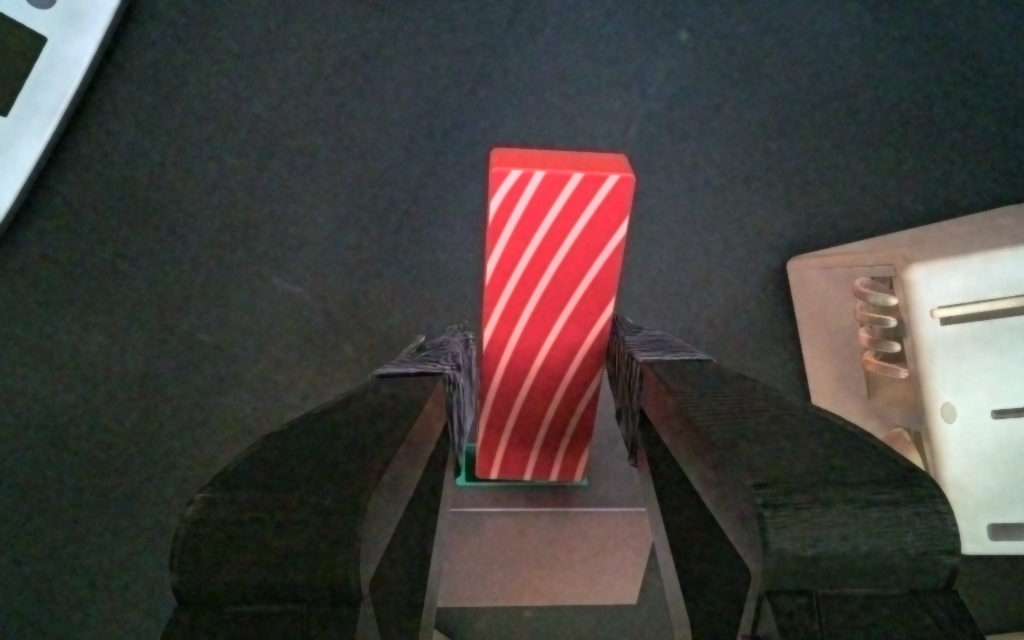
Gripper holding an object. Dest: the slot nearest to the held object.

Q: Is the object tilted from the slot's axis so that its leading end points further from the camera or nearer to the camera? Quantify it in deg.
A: 0°

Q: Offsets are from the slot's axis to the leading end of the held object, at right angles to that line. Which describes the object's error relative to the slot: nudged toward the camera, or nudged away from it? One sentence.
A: It's nudged toward the camera.

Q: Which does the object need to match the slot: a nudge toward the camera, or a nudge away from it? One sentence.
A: It needs a nudge away from the camera.

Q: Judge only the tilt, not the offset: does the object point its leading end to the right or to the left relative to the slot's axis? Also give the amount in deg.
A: 0°

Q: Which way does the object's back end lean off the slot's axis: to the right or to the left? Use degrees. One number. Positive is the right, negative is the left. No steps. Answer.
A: 0

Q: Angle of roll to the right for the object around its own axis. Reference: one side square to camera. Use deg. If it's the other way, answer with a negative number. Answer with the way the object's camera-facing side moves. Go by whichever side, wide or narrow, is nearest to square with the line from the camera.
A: 7
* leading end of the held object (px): (529, 465)
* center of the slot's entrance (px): (520, 463)
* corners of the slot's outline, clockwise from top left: (464, 446), (572, 446), (578, 482), (465, 482)
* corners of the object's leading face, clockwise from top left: (476, 448), (580, 451), (584, 483), (475, 480)
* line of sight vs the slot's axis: 45°
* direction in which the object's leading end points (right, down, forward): [-0.06, 0.83, 0.56]
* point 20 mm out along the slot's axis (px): (526, 401)
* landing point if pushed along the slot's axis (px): (527, 480)
